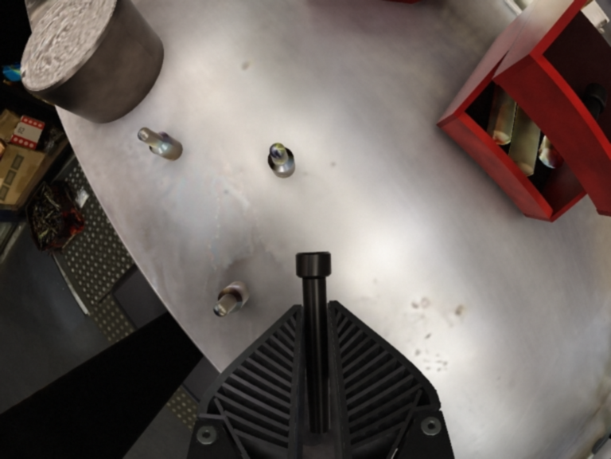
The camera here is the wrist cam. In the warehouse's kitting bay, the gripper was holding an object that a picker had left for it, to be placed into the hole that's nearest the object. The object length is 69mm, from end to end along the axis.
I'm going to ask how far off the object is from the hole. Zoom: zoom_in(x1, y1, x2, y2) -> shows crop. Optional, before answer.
zoom_in(270, 349, 380, 459)
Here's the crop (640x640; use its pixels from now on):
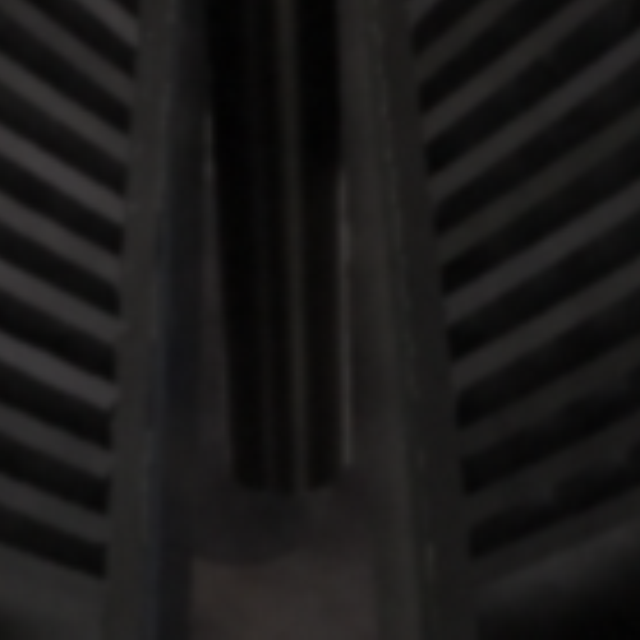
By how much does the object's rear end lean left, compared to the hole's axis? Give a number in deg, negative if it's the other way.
5
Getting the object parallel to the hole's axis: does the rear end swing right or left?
Right
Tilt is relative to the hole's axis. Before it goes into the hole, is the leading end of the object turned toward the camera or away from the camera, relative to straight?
toward
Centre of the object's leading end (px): x=287, y=465
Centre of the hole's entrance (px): x=237, y=485
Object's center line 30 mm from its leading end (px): x=274, y=71
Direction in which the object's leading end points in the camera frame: [0.04, 1.00, -0.06]
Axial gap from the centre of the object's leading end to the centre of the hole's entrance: 3.5 mm
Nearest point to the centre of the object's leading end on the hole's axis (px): x=238, y=461
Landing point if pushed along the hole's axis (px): x=285, y=490
